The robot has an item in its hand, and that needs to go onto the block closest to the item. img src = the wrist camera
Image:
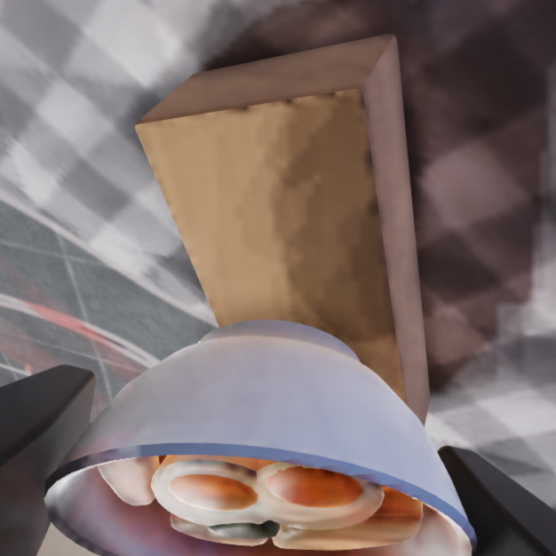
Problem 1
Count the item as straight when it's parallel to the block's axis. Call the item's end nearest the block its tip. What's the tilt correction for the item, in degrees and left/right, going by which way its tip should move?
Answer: 15.8° right
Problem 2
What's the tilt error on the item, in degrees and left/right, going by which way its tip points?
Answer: 15.8° left
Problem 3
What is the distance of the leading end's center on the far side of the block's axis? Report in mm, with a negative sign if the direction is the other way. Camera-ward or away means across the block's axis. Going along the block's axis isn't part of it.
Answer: 0
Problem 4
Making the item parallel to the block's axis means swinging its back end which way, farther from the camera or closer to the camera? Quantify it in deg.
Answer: closer, 0.5°
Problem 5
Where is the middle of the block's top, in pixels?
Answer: (299, 327)
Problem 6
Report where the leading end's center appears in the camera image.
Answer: (277, 371)
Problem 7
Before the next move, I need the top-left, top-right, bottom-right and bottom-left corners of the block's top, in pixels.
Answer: (121, 106), (363, 89), (423, 481), (266, 447)
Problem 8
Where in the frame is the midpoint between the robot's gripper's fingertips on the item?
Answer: (282, 434)
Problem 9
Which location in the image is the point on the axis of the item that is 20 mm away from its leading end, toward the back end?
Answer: (256, 542)
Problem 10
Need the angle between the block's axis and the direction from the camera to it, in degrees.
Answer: 52.1°
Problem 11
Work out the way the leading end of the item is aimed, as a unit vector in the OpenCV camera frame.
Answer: [0.09, -0.72, 0.69]
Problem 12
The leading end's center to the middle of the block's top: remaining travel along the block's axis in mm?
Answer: 8 mm
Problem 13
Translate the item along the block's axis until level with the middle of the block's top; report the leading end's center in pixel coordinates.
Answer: (297, 328)
